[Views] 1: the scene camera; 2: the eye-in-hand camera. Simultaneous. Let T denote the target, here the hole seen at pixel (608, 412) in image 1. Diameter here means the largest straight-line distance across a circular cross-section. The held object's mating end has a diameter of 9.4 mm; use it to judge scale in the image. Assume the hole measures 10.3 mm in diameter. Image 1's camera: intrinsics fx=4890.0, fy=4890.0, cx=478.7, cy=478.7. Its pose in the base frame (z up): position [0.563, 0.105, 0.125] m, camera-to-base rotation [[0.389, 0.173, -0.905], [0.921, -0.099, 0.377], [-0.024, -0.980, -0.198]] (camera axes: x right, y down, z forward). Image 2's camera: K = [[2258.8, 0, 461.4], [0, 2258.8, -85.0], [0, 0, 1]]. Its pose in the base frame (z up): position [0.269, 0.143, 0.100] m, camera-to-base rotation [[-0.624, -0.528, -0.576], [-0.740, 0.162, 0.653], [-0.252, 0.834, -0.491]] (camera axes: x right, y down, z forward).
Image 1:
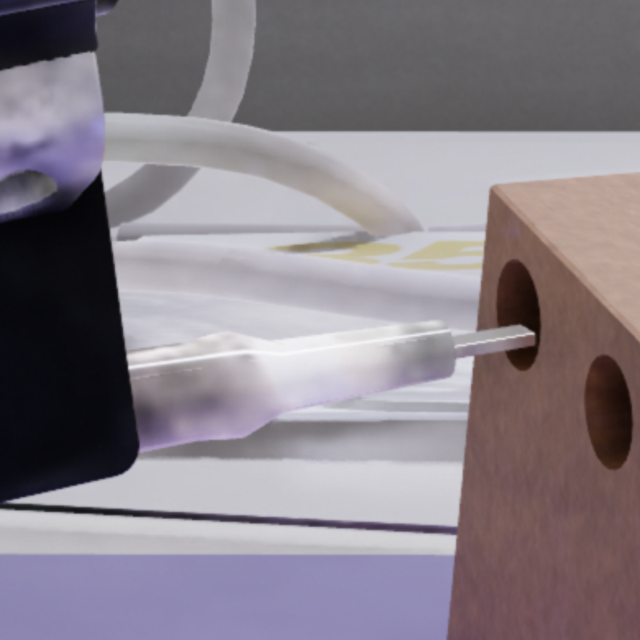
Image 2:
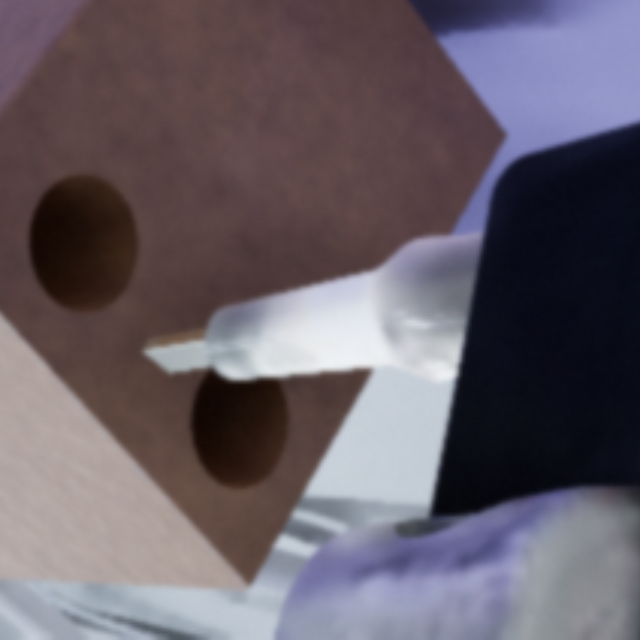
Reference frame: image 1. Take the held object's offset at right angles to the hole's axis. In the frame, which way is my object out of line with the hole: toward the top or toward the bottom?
top
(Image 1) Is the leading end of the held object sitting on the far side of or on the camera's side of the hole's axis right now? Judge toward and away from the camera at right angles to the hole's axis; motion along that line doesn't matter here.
Far side
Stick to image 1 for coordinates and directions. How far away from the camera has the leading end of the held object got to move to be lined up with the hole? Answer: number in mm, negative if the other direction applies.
-5.0
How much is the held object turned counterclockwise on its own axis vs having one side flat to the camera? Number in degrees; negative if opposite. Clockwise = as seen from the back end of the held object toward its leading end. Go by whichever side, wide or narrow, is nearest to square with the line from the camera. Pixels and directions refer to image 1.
-20
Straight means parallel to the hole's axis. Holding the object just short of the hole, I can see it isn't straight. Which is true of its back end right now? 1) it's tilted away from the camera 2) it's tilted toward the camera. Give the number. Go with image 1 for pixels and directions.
2
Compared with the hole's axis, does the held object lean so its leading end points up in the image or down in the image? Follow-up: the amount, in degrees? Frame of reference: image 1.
4° up
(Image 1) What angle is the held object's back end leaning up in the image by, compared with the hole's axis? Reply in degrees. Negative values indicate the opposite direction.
-4
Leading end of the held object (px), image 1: (528, 334)
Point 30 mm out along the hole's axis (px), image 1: (290, 445)
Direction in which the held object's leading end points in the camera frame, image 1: [0.90, -0.16, 0.41]
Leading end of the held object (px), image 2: (158, 355)
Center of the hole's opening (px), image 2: (84, 243)
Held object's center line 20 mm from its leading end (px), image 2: (344, 324)
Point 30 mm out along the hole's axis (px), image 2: (370, 212)
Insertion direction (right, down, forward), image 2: [-0.74, 0.16, 0.65]
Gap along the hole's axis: 4.8 mm
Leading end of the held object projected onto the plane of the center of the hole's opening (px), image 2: (116, 357)
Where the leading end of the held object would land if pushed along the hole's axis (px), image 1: (577, 330)
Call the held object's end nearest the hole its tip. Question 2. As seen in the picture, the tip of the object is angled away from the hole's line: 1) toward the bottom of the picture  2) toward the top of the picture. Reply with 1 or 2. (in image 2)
1
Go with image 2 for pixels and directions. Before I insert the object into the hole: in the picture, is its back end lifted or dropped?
Lifted
